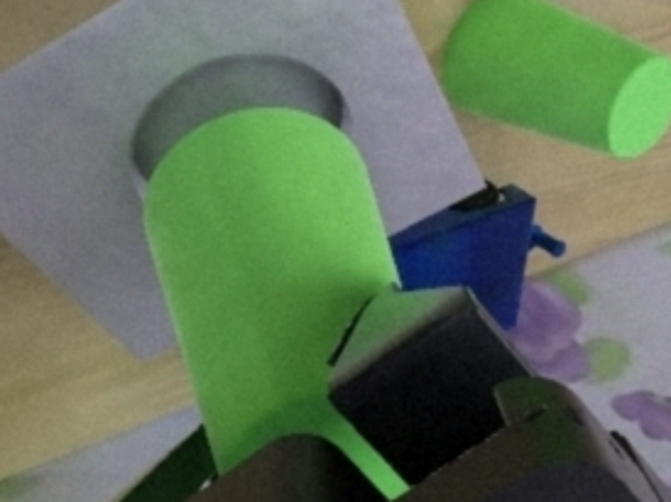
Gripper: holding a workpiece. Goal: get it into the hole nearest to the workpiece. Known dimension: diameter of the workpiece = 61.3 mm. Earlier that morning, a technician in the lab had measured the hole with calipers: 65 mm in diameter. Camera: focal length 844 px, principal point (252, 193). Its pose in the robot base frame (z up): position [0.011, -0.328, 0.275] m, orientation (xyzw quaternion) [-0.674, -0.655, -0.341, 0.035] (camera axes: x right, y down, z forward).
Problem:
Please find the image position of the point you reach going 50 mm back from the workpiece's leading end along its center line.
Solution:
(297, 338)
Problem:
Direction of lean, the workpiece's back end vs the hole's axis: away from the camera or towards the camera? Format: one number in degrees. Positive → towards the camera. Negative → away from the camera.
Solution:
4
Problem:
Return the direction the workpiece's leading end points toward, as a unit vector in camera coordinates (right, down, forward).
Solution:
[-0.17, -0.56, 0.81]
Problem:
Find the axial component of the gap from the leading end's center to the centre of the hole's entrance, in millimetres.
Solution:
21.2 mm
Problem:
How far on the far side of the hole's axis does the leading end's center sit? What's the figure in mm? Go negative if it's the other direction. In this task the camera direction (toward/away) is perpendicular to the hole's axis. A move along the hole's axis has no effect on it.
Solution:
2.8
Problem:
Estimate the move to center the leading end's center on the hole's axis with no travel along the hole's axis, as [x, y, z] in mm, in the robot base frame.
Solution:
[-2.7, -0.9, 0.3]
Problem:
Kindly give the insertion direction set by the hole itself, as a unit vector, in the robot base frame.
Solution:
[-0.23, 0.32, -0.92]
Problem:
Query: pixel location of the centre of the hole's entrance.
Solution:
(243, 153)
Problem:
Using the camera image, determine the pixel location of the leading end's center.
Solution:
(258, 208)
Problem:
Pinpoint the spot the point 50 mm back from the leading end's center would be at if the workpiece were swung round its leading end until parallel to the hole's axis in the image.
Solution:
(297, 350)
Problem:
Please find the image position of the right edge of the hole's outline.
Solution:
(353, 123)
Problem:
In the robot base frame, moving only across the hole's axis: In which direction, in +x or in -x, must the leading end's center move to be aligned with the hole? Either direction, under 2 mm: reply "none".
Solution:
-x
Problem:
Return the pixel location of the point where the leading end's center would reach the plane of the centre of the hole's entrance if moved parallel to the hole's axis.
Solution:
(245, 161)
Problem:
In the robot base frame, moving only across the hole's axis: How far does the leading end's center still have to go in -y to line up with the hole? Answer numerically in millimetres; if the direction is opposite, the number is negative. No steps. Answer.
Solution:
0.9
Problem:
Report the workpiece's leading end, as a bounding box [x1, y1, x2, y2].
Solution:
[143, 107, 368, 295]
